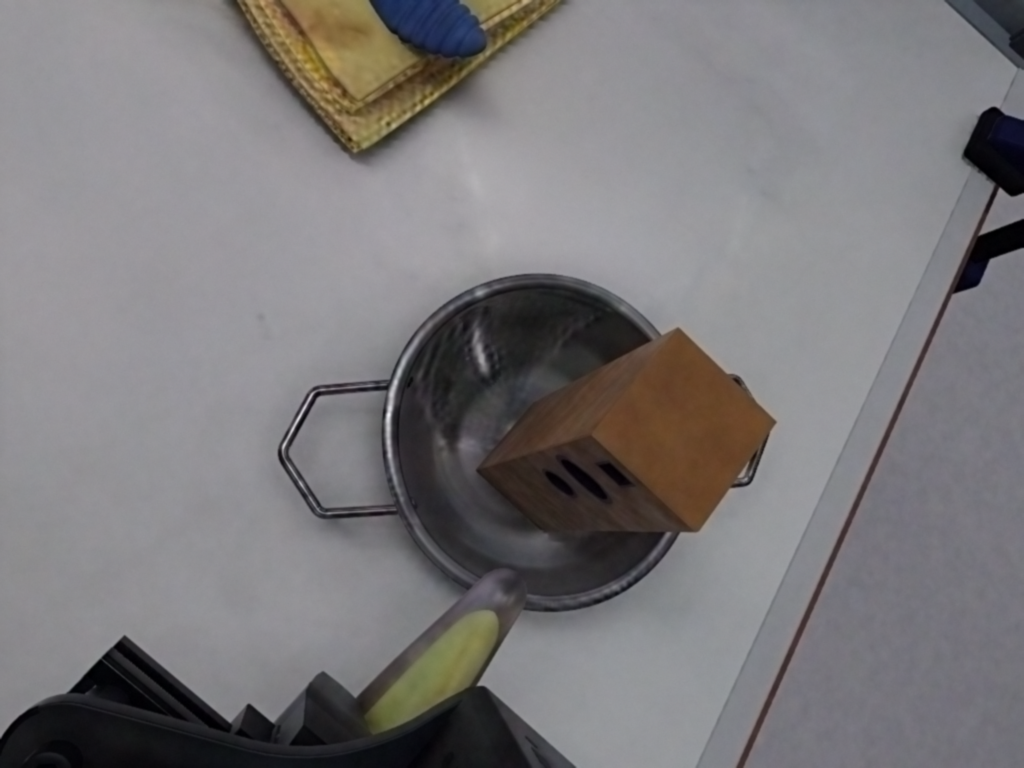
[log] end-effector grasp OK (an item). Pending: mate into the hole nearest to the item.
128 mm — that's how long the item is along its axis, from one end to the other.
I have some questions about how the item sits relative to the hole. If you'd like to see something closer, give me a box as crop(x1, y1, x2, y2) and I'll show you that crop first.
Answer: crop(370, 310, 800, 740)
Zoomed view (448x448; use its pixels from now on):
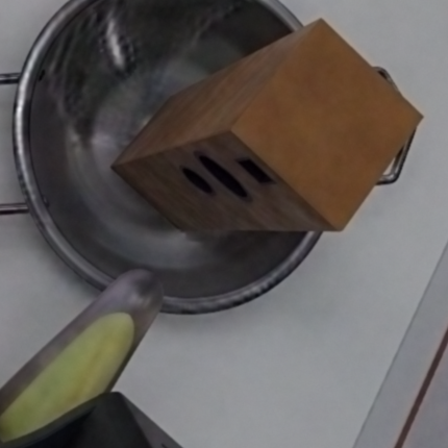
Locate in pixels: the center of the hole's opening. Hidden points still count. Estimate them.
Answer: (223, 176)
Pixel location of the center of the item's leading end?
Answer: (155, 274)
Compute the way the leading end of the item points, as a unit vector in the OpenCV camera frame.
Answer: [0.67, -0.70, 0.24]
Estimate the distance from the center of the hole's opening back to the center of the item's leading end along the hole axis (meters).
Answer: 0.026
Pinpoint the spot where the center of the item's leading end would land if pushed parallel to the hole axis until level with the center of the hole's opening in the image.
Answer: (232, 178)
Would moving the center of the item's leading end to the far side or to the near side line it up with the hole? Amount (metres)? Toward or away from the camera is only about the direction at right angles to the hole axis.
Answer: 0.003 m to the far side
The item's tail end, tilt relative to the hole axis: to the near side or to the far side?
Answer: far side
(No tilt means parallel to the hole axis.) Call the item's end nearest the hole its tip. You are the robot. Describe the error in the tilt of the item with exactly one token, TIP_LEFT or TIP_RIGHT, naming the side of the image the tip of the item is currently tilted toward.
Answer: TIP_RIGHT
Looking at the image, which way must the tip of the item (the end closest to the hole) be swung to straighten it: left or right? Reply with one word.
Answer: left
